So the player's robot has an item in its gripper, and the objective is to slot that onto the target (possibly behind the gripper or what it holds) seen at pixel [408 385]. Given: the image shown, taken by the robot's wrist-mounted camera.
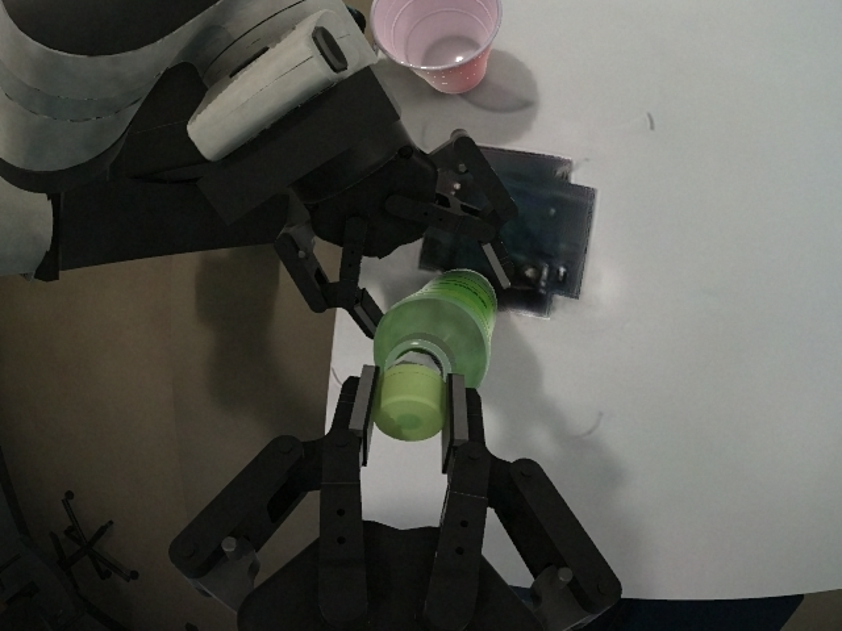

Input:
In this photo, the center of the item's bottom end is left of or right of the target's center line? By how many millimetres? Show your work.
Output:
Leading end at (411, 388), target at (408, 385)
Gap along the axis ≈ 8.3 mm
Pushed straight on, it lands at (415, 382)
Its miss has a component of 6.6 px right
Scale that way ≈ 2.22 px/mm
Offset = 6.6 / 2.22 = 3.0 mm
Answer: Right, 3.0 mm

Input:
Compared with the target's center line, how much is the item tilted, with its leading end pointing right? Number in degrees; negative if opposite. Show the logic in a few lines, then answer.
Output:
Leading end at (411, 388)
10 mm back along its center line: (410, 406)
If it were straight, that would be at (405, 397)
The difference has a component of 3.4 px right
At about 2.43 px/mm, that's 3.4 / 2.43 = 1.4 mm
Its back end leans asin(1.4 / 10) = 8° that way, so its leading end points left
Answer: -8

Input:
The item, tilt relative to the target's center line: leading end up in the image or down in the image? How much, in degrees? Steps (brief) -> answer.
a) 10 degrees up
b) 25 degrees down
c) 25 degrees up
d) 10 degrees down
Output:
Leading end at (411, 388)
10 mm back along its center line: (410, 406)
If it were straight, that would be at (405, 397)
The difference has a component of 9.8 px down in the image
At about 2.27 px/mm, that's 9.8 / 2.27 = 4.3 mm
Its back end leans asin(4.3 / 10) = 25° that way, so its leading end points up in the image
Answer: c
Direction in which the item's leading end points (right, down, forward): [0.04, -0.60, 0.80]
